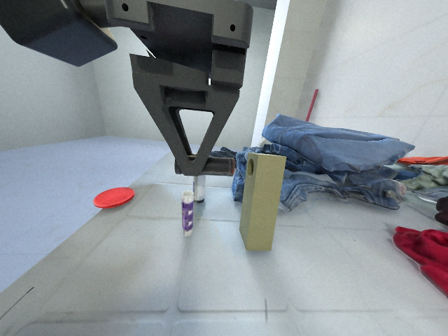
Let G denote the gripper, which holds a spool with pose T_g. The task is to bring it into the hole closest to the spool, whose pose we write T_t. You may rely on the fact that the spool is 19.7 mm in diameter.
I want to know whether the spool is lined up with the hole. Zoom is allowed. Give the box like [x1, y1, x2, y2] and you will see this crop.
[170, 100, 290, 220]
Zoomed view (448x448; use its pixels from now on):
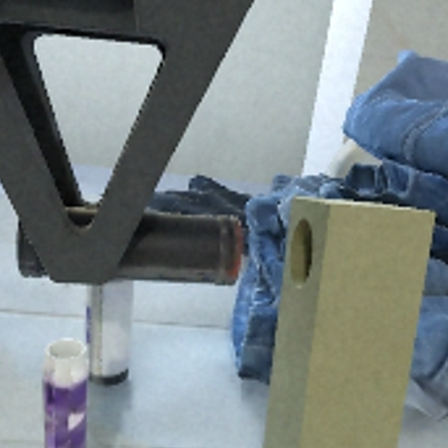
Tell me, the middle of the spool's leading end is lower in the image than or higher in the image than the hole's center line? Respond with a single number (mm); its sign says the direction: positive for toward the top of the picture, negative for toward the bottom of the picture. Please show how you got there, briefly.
Leading end at [234, 251], hole at [300, 253]
Gap along the axis ≈ 20.6 mm
Pushed straight in, it lands at [305, 256]
Its miss has a component of 3.5 px toward the bottom of the picture
Scale that way ≈ 3.43 px/mm
Offset = 3.5 / 3.43 = 1.0 mm
Final answer: -1.0
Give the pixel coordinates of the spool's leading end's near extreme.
[242, 252]
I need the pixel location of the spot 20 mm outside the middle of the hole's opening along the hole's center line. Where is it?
[234, 248]
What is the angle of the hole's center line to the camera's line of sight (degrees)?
72
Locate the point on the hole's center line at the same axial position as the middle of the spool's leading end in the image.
[232, 248]
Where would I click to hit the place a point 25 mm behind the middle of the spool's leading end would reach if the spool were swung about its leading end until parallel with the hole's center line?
[145, 245]
